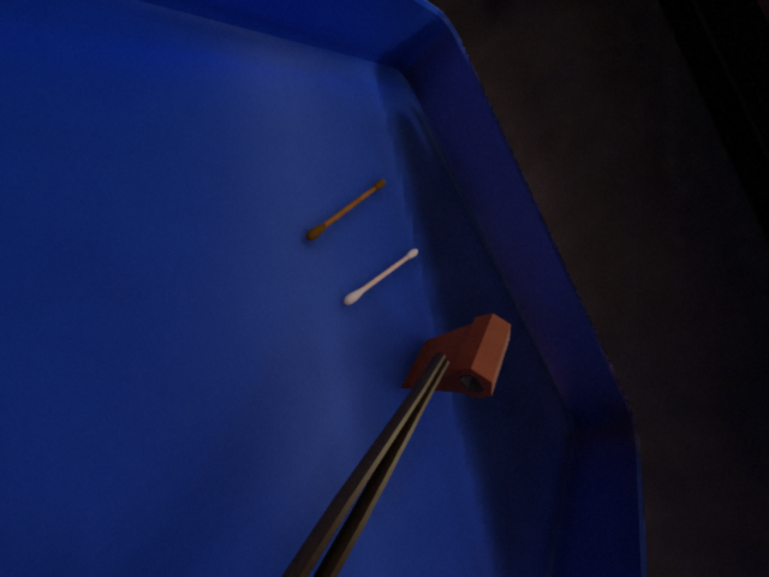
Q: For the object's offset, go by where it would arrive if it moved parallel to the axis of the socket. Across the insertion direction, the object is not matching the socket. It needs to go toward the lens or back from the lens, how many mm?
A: Back from the lens, 15 mm.
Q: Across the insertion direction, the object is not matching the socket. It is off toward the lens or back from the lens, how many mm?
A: Toward the lens, 15 mm.
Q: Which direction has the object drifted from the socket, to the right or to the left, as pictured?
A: It has drifted to the left.
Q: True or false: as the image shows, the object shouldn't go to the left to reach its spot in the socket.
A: True
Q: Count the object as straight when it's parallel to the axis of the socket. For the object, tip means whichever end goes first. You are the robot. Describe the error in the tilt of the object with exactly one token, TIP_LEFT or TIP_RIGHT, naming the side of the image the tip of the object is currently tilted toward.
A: TIP_RIGHT
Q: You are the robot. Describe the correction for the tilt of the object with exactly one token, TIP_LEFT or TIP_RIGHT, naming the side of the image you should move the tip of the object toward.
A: TIP_LEFT
